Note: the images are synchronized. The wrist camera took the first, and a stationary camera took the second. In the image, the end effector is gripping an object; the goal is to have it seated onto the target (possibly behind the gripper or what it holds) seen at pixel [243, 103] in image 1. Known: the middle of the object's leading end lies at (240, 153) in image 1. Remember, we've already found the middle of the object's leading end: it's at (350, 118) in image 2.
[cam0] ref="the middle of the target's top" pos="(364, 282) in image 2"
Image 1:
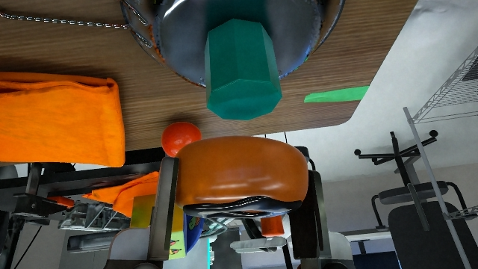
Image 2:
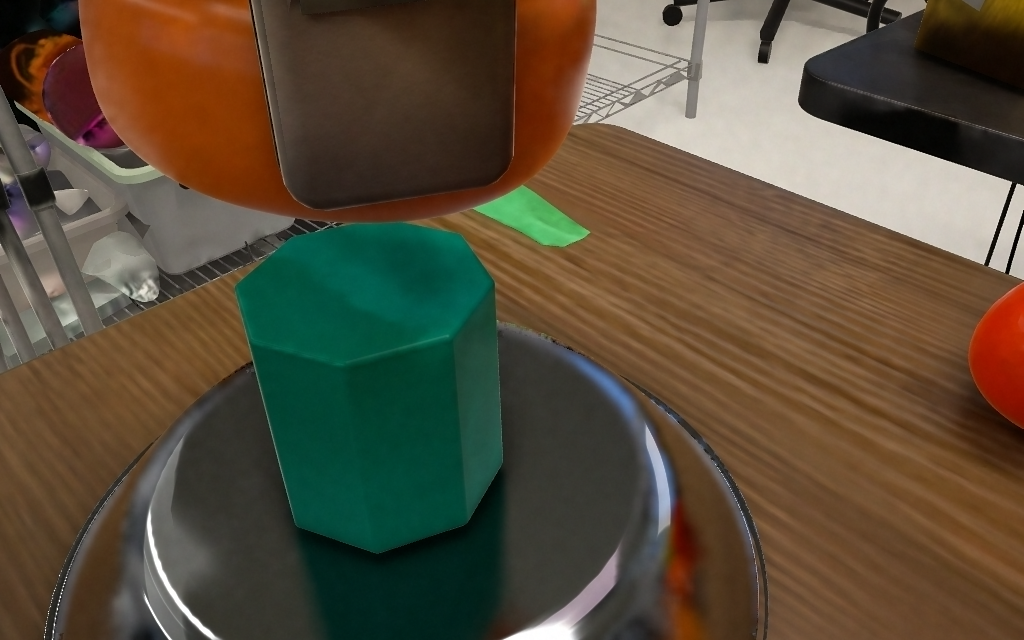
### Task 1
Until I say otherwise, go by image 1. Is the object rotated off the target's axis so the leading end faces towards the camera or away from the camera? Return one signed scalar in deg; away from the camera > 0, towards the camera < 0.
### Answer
-3.7
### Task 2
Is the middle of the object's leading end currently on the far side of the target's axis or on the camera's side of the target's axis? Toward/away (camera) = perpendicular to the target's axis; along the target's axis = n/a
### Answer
Camera's side
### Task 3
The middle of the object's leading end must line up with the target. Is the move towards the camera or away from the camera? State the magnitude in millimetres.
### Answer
Away, 0.8 mm
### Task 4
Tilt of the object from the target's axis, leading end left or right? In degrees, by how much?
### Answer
Right, 6.3°
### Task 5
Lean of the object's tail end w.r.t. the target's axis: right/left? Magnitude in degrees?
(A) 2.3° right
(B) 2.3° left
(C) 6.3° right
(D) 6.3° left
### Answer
D
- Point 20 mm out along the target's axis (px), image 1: (247, 137)
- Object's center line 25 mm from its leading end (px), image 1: (238, 207)
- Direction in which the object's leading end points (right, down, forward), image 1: [0.02, -0.93, 0.37]
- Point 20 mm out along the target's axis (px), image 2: (346, 163)
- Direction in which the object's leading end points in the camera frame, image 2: [-0.09, 0.78, 0.62]
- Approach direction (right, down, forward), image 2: [0.03, 0.80, 0.59]
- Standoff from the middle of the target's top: 28.4 mm
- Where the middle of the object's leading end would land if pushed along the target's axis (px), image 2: (375, 296)
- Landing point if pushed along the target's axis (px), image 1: (235, 103)
